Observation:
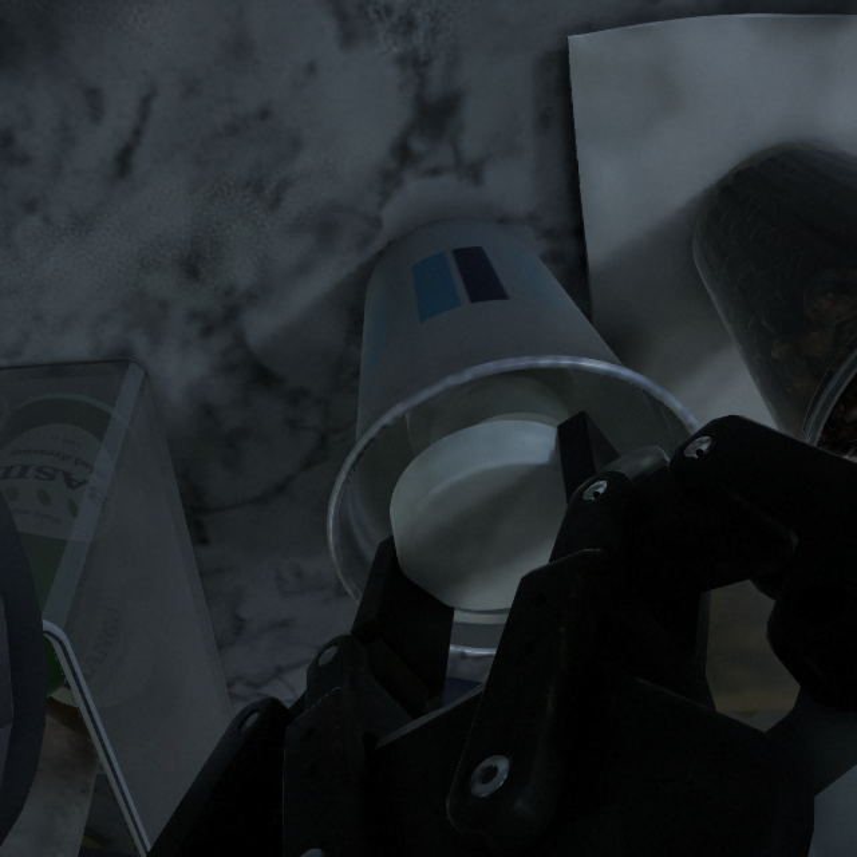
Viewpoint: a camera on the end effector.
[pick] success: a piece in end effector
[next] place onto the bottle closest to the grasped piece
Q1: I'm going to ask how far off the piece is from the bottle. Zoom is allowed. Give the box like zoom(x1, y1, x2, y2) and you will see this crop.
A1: zoom(290, 230, 750, 690)
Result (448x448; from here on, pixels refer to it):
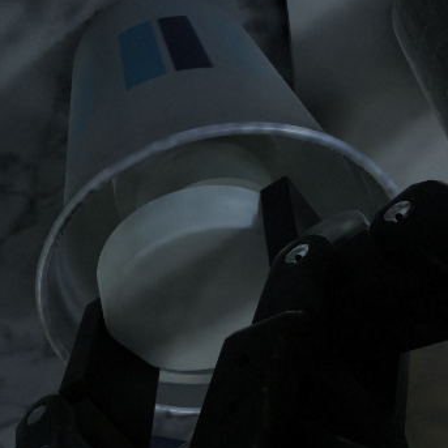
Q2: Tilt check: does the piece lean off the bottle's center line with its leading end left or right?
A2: left
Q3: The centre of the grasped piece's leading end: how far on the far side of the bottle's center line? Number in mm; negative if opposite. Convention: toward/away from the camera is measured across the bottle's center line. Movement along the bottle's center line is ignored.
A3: -21.9
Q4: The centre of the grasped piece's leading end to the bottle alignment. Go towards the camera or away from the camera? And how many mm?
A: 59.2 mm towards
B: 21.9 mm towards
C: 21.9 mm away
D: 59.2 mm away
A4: C
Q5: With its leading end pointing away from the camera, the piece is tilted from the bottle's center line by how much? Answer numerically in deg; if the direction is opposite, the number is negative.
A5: -4
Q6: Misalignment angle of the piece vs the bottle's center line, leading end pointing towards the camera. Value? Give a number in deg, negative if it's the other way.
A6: 4
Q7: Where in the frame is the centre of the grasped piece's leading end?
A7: [197, 263]
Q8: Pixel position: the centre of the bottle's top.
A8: [215, 238]
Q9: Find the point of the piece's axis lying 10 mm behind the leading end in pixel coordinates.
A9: [207, 294]
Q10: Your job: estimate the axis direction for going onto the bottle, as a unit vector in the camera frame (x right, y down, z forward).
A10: [-0.11, -0.59, 0.80]
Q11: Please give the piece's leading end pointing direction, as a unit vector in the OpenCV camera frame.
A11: [-0.15, -0.63, 0.76]
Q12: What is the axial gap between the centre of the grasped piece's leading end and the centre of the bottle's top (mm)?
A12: 32.2
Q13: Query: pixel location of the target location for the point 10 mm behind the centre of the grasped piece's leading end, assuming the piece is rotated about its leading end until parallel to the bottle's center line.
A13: [205, 292]
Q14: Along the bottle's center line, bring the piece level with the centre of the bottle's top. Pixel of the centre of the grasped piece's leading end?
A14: [177, 182]
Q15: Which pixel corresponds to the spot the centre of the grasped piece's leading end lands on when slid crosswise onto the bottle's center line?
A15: [239, 320]
